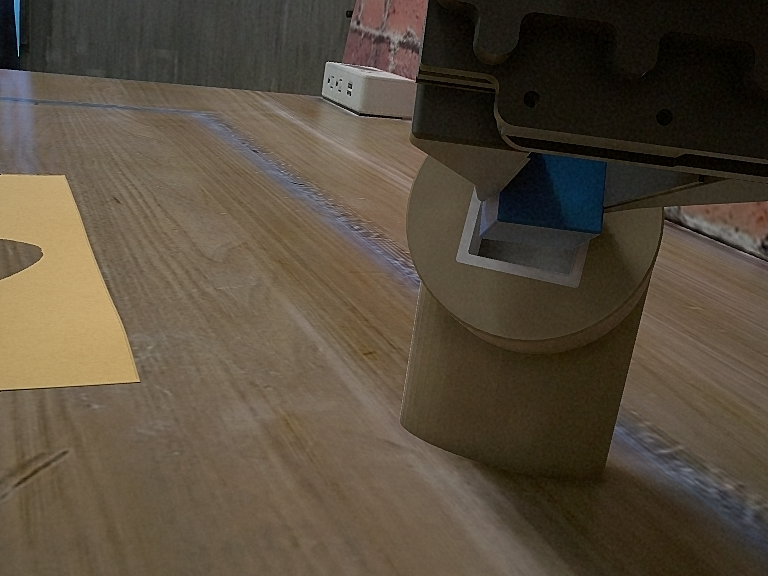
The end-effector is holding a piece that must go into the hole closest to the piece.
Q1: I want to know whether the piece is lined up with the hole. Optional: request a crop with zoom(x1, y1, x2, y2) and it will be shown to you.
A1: zoom(400, 100, 670, 370)
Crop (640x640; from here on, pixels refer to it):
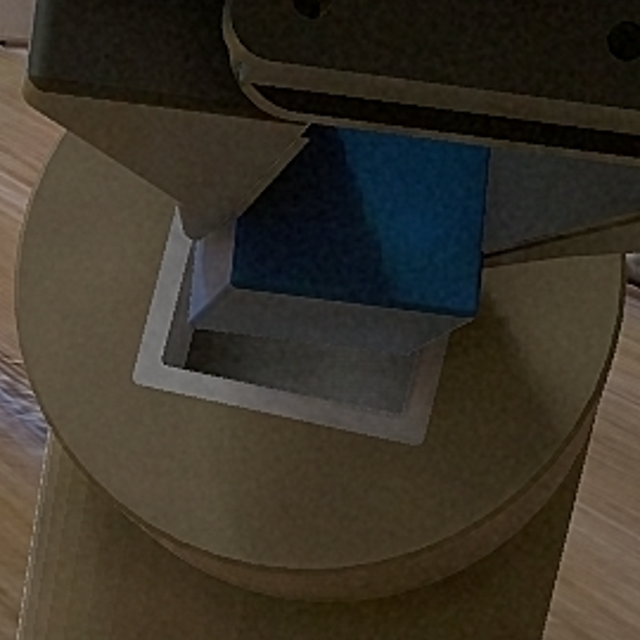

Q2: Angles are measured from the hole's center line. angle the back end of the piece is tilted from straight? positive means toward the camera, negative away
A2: +8.1°

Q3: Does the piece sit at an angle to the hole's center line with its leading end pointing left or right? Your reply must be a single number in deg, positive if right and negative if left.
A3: -16.0

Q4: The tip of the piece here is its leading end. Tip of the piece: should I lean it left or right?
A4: Right.

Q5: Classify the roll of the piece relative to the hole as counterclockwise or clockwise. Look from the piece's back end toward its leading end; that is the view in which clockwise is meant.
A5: Counterclockwise

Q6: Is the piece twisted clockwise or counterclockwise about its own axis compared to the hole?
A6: Counterclockwise

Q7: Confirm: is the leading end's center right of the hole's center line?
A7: Yes

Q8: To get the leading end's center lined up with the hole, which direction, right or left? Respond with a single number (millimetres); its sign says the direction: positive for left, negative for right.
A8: 1.2

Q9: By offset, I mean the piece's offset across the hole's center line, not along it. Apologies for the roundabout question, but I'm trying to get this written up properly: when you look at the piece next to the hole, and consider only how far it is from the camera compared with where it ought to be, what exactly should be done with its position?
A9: Move it closer to the camera

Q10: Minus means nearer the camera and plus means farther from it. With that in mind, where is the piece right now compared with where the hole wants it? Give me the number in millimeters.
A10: +3.2 mm
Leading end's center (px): [308, 232]
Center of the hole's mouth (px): [309, 272]
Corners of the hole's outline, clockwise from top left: [219, 134], [461, 178], [403, 417], [160, 364]
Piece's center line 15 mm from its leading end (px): [342, 202]
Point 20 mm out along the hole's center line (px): [294, 225]
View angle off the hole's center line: 15.0°
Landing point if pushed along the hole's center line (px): [312, 243]
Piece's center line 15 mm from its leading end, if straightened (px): [298, 194]
